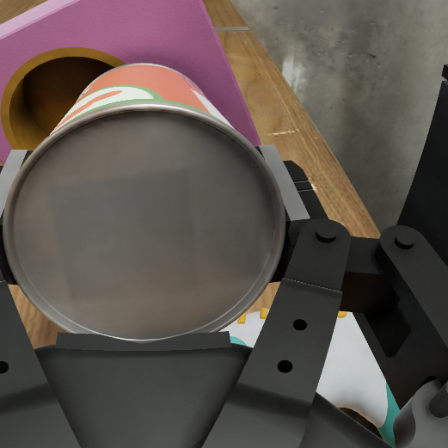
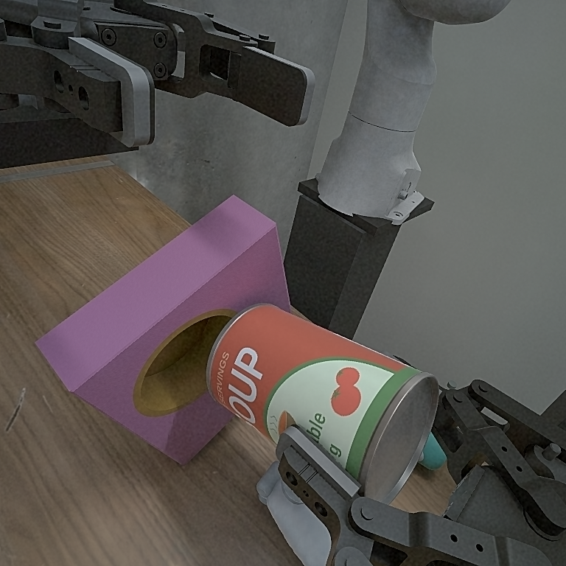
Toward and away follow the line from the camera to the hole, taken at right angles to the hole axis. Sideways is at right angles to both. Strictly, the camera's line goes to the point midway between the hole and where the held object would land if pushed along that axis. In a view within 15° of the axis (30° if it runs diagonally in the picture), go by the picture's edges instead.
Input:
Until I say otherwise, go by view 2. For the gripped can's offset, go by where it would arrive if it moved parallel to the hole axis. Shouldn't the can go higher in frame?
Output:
No
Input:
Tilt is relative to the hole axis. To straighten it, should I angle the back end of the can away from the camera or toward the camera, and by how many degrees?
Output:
Away from the camera, 15 degrees
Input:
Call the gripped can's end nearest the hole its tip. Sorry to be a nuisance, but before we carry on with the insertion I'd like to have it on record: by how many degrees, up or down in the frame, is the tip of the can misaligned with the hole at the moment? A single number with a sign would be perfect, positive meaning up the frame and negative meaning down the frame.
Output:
-9°
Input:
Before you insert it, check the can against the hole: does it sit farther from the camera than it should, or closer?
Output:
Farther
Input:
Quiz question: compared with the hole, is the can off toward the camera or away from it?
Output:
Away from it
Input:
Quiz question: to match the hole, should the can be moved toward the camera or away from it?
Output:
Toward it
